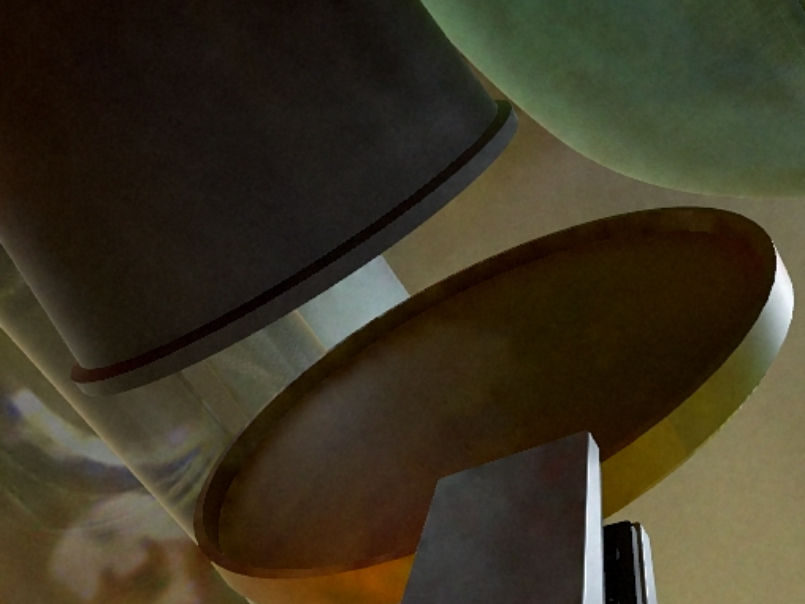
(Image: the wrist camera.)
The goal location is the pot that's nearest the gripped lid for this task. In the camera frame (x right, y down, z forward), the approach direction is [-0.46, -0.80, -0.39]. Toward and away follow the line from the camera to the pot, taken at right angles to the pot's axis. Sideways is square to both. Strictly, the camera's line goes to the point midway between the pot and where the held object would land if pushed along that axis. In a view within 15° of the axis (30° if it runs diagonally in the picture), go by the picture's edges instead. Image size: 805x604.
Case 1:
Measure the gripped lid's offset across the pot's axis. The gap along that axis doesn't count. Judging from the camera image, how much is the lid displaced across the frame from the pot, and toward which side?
13 mm toward the right
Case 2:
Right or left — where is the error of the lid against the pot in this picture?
Right
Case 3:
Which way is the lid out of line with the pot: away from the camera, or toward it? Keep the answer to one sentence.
It is out of line toward the camera.
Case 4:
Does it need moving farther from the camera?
Yes.
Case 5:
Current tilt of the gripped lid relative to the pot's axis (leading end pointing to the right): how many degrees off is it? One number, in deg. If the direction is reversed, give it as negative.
1
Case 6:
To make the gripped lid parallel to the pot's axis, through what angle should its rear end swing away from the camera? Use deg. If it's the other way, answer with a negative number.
0
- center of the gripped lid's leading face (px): (460, 360)
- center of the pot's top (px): (306, 234)
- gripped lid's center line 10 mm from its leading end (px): (481, 394)
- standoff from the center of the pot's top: 40 mm
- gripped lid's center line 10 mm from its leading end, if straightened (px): (482, 394)
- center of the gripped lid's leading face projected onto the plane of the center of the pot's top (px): (362, 208)
